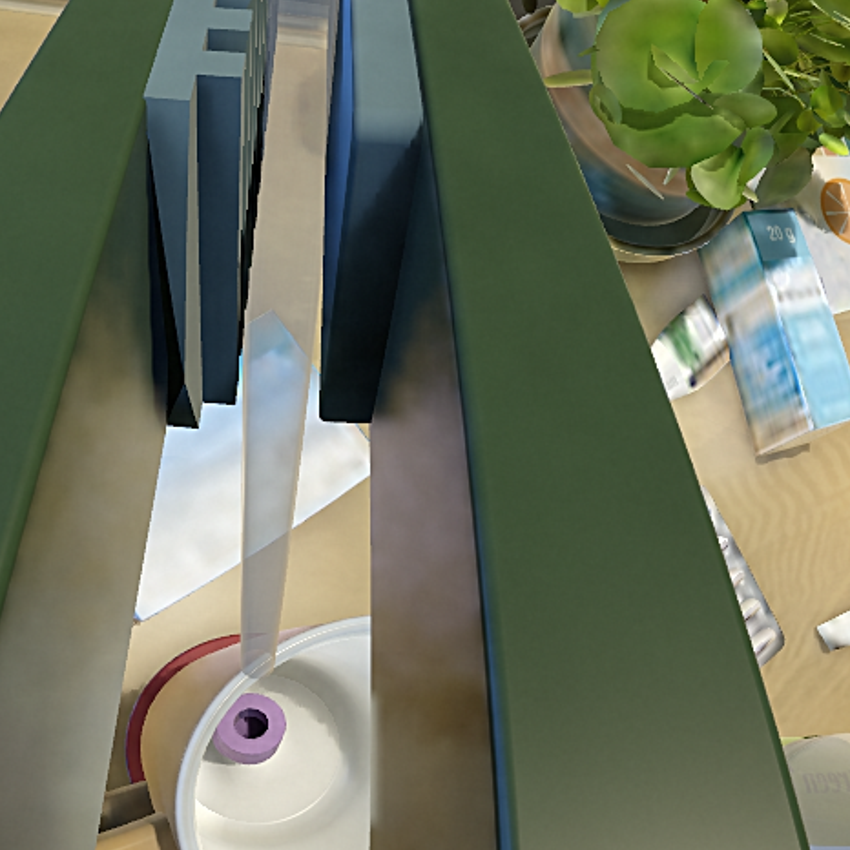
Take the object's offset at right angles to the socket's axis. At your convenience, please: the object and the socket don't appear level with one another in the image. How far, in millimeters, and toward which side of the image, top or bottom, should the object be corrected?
Toward the bottom, 3.7 mm
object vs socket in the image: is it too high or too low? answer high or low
high
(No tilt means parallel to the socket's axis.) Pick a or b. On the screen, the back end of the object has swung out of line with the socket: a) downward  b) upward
b
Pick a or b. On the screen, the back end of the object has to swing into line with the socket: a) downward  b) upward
a
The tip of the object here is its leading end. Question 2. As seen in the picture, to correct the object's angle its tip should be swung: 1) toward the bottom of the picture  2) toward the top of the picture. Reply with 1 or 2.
2
